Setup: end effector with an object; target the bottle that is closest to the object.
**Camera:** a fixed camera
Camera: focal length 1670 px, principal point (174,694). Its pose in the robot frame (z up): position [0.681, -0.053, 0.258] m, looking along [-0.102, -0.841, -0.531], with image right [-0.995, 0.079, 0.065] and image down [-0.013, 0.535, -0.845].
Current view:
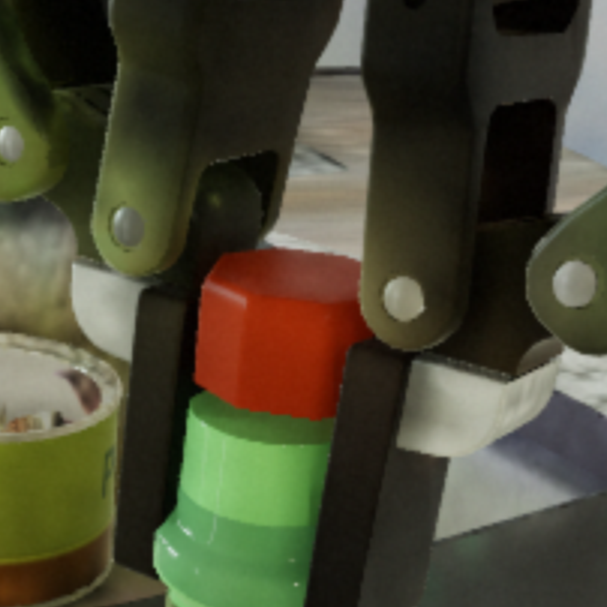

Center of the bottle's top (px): (277,408)
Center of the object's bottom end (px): (291,382)
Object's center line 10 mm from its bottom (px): (300,302)
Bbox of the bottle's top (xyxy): [190, 375, 365, 445]
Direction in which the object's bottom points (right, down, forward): [-0.07, 0.85, 0.51]
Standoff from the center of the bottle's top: 3.2 mm
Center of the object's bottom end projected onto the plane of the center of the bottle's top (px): (288,406)
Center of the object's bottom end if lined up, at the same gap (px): (279,384)

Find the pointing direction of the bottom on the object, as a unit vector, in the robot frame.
[0.00, 0.02, -1.00]

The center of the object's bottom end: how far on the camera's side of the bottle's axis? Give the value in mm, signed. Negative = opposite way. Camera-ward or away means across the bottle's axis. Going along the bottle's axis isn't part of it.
-1.1

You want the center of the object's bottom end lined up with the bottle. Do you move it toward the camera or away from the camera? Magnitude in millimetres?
Toward, 1.1 mm

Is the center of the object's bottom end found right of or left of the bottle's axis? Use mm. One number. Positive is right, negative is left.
+1.4

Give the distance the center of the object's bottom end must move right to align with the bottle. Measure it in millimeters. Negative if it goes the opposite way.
-1.4

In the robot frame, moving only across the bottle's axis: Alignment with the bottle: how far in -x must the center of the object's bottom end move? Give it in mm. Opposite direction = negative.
-1.6

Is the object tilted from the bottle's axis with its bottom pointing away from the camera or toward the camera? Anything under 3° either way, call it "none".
none

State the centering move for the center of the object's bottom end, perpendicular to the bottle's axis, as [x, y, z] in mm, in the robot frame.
[1.6, 0.9, 0.0]
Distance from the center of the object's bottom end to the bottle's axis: 1.8 mm
